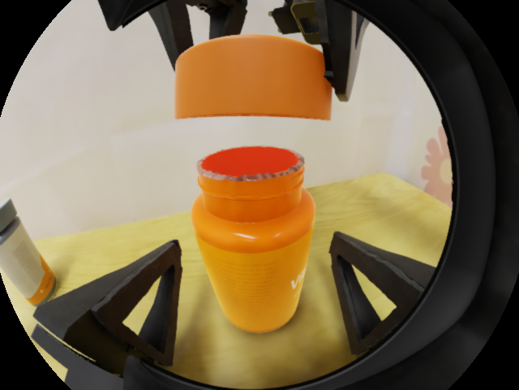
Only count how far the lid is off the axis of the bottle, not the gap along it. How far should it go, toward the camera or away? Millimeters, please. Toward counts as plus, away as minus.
-3.2 mm
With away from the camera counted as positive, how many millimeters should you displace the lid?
3.2 mm
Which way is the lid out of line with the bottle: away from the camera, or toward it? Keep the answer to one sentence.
It is out of line toward the camera.
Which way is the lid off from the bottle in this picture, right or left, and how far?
Right, 1.6 mm
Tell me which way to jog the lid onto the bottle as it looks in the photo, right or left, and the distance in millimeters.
Left, 1.6 millimeters
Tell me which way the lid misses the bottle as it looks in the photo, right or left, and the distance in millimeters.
Right, 1.6 millimeters
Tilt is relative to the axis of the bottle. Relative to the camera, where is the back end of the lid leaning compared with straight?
Away from the camera
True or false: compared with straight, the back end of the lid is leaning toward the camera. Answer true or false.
false
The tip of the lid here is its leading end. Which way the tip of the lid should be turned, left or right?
It should be turned to the right.
